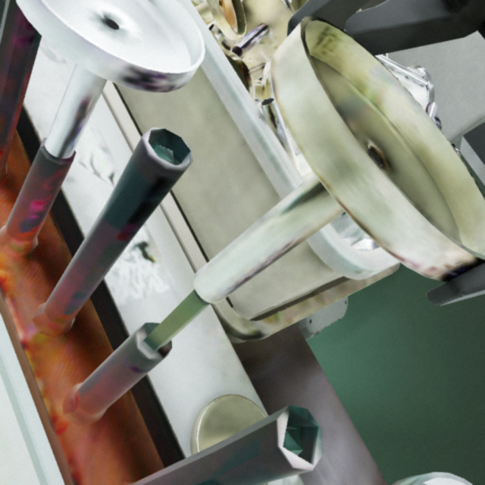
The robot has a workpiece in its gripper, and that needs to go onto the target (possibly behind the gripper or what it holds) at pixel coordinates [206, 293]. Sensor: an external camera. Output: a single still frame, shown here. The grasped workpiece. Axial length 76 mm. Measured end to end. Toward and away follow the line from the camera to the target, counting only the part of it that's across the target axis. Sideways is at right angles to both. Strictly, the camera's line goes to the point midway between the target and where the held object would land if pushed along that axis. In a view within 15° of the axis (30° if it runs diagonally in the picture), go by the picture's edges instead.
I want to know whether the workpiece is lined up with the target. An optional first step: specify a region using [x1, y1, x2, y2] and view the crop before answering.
[150, 210, 270, 330]
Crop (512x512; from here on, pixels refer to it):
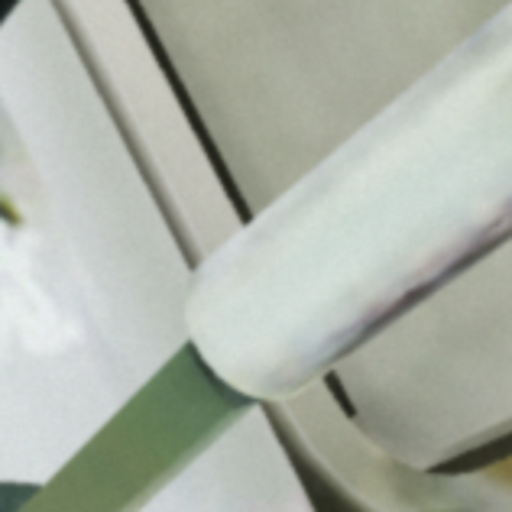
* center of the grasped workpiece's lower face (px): (252, 326)
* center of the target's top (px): (239, 356)
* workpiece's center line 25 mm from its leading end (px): (462, 162)
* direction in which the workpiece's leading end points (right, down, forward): [-0.62, 0.51, 0.60]
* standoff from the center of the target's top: 6.2 mm
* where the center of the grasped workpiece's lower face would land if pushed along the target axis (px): (212, 361)
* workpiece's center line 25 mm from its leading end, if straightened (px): (442, 161)
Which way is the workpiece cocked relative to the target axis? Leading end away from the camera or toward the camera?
toward
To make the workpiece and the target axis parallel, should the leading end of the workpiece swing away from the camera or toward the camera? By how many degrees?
away, 4°
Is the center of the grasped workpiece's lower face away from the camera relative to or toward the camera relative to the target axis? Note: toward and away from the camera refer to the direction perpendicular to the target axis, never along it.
toward
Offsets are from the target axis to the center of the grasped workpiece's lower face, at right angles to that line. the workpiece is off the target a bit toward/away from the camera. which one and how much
toward, 2.5 mm
